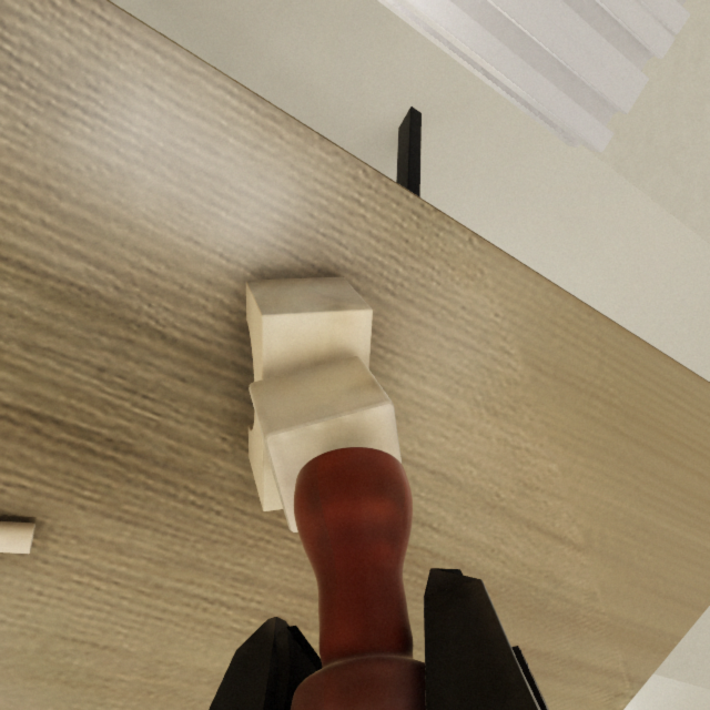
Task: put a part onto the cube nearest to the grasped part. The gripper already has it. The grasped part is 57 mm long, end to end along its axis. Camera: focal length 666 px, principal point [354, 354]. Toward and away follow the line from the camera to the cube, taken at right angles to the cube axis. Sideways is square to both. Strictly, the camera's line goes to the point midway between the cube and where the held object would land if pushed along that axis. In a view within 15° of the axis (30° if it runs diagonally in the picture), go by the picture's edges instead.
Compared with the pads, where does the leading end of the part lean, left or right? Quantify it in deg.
Right, 2°
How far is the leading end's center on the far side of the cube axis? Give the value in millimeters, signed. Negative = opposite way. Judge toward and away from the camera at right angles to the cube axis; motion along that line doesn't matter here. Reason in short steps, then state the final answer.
Leading end at [350, 477], cube at [340, 471]
Gap along the axis ≈ 10.9 mm
Pushed straight on, it lands at [337, 451]
Its miss has a component of 18.8 px closer to the camera
Scale that way ≈ 3.5 px/mm
Offset = 18.8 / 3.5 = 5.4 mm
Answer: -5.4
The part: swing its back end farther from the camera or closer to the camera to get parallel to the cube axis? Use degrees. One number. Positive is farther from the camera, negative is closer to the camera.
-17
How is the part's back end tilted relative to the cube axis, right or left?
Left
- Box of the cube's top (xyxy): [265, 401, 408, 537]
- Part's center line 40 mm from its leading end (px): [368, 671]
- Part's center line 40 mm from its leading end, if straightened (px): [417, 613]
